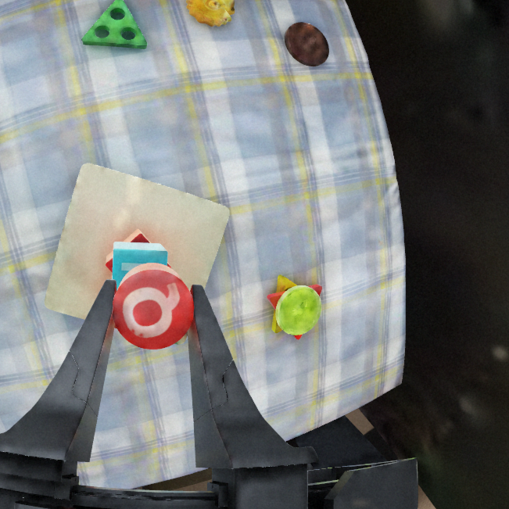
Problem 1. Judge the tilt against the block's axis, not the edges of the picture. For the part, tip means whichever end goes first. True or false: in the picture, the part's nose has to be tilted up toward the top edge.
True
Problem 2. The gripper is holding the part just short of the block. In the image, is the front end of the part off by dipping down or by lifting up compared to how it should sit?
down
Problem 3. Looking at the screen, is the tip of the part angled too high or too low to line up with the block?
Too low
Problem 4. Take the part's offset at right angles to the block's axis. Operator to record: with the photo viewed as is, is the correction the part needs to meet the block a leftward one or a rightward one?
Leftward
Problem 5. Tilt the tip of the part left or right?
Left
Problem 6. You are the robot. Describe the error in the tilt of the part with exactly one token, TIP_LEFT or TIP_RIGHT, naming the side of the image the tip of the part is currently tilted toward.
TIP_RIGHT
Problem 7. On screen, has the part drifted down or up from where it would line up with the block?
Down
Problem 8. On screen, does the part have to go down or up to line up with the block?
Up
